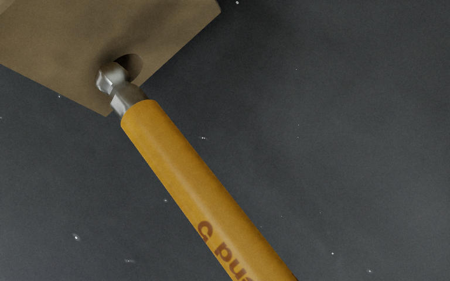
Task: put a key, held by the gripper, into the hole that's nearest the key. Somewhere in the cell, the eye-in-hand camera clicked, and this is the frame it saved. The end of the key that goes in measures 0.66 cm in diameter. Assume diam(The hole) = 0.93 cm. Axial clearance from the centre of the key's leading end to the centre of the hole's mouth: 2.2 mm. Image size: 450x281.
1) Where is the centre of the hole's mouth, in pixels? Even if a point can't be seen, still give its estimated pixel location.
[123, 71]
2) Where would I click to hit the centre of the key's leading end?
[106, 71]
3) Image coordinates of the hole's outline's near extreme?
[115, 59]
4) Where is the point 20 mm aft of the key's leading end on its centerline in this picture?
[165, 148]
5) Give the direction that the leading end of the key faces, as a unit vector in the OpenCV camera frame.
[-0.60, -0.72, 0.34]
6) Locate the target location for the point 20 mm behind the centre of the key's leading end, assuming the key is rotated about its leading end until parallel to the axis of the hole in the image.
[166, 148]
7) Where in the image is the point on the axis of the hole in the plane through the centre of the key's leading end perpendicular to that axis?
[129, 78]
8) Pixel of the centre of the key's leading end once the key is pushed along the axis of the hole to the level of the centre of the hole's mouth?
[100, 63]
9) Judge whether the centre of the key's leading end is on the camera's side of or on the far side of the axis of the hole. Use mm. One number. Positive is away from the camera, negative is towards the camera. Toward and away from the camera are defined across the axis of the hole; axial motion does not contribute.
-6.2
